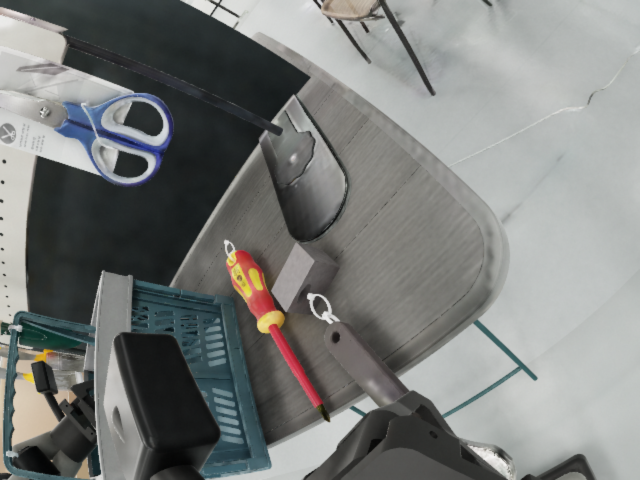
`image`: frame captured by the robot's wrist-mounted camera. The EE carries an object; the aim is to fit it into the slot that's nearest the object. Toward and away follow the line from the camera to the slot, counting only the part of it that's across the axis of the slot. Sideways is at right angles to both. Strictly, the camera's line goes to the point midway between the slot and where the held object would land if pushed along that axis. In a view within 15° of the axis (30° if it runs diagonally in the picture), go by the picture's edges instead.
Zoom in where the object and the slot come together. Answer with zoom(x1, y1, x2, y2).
zoom(260, 240, 360, 340)
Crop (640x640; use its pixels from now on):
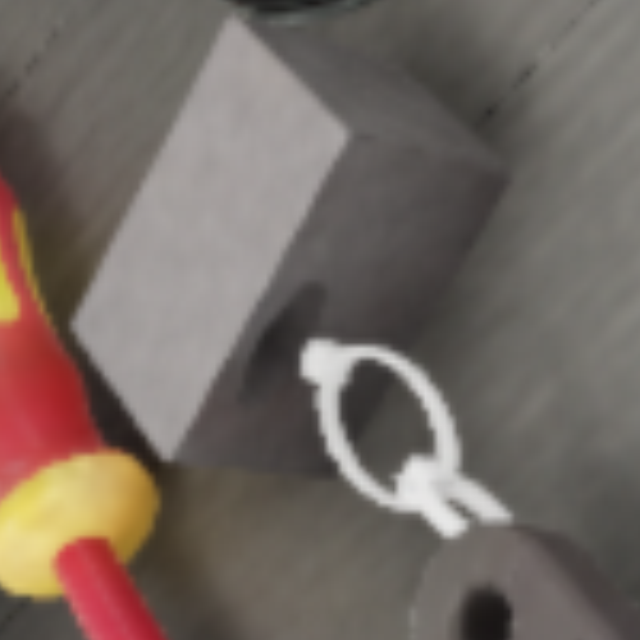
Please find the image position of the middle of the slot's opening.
(282, 346)
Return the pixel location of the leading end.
(313, 345)
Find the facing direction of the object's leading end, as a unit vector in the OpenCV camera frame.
[-0.51, -0.44, 0.74]
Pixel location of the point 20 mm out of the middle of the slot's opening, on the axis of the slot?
(368, 450)
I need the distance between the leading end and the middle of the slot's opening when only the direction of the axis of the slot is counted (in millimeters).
1 mm
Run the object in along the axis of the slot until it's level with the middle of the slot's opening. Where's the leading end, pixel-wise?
(307, 339)
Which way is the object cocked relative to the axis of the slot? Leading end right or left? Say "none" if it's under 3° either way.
none
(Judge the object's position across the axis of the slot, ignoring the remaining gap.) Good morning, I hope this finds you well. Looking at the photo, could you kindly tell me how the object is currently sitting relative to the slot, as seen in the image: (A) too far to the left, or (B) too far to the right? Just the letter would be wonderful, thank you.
B
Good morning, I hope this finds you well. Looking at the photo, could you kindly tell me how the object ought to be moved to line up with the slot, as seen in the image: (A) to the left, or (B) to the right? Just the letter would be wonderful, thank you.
A
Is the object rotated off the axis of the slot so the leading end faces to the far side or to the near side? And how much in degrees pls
far side, 1°
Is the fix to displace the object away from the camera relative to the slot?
No
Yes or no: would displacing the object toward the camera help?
Yes
